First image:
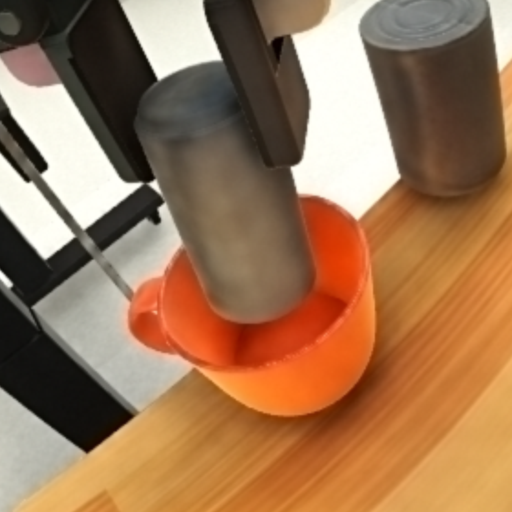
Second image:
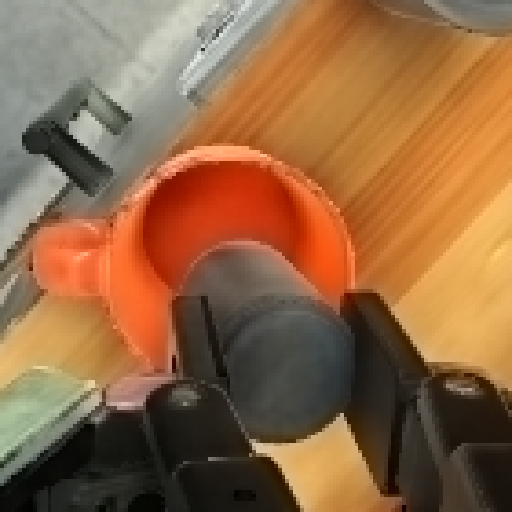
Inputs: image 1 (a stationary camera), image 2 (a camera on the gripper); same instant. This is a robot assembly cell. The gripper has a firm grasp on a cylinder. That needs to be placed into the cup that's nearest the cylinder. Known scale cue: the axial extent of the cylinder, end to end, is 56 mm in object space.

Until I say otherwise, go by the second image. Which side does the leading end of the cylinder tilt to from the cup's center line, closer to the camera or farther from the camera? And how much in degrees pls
5 degrees farther
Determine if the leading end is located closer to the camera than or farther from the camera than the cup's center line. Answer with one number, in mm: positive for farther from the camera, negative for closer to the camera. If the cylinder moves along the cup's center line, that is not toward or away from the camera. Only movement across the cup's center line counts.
5.1
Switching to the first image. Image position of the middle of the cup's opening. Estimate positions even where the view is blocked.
(257, 272)
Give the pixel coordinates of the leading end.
(261, 281)
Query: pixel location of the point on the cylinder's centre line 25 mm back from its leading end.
(235, 204)
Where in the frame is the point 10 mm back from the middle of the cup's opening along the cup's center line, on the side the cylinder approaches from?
(244, 247)
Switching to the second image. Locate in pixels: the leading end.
(239, 300)
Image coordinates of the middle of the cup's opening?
(228, 278)
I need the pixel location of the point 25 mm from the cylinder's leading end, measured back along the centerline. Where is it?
(258, 330)
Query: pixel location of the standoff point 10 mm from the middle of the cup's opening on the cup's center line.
(231, 293)
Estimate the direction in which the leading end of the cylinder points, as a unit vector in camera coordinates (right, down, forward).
[-0.05, -0.16, 0.99]
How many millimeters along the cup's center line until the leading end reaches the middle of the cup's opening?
2.0 mm
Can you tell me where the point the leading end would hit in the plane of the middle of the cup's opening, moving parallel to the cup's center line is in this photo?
(239, 297)
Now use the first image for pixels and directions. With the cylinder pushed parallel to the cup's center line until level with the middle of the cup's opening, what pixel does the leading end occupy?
(263, 286)
